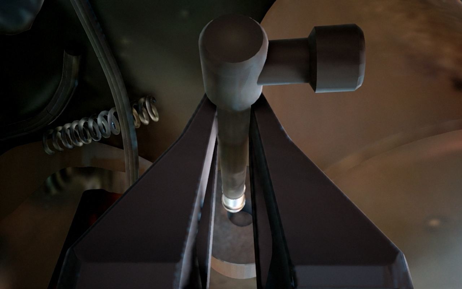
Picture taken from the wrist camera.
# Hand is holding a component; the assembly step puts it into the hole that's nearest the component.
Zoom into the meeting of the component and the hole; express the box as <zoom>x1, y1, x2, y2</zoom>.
<zoom>180, 150, 280, 250</zoom>
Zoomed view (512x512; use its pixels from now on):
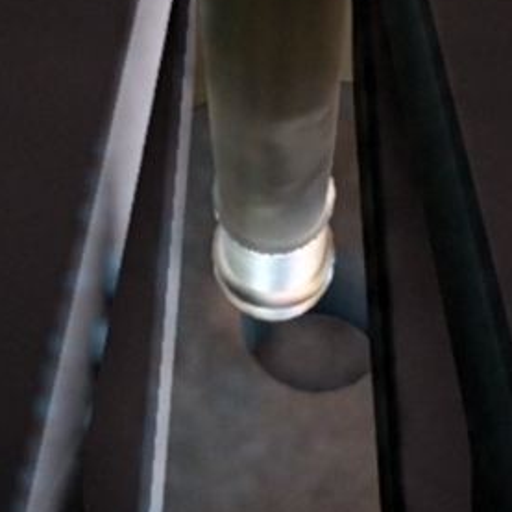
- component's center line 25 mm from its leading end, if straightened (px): (271, 185)
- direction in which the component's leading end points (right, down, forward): [0.01, 0.37, 0.93]
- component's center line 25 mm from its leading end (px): (273, 209)
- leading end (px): (273, 266)

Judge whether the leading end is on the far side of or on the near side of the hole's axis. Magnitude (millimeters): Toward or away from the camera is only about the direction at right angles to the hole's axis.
5.7 mm to the far side

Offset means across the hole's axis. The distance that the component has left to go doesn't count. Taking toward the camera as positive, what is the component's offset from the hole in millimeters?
-5.7 mm
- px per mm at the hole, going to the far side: 8.4

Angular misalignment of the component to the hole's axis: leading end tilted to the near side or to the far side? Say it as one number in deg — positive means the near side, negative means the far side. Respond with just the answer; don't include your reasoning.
-5.8
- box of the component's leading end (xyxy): [216, 211, 329, 322]
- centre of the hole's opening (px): (316, 318)
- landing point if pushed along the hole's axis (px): (273, 270)
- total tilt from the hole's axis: 5.9°
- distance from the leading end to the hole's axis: 7.6 mm
